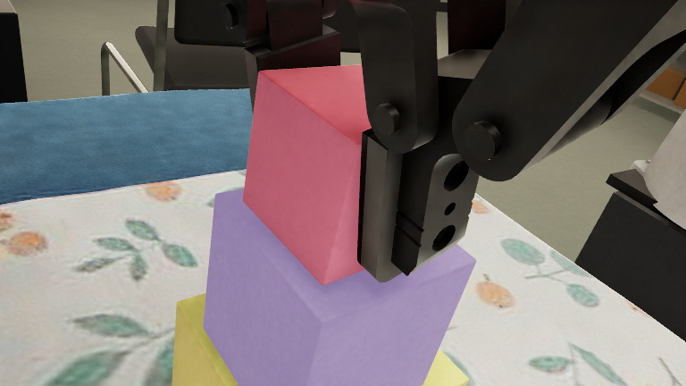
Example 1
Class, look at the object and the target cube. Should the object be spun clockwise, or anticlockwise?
clockwise
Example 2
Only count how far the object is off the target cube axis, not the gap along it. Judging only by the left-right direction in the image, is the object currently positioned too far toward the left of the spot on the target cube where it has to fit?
Yes
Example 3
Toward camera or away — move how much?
3.6 mm away from the camera.
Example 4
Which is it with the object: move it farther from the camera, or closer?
Move it farther from the camera, 3.6 mm.
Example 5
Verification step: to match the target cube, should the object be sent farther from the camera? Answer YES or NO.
YES
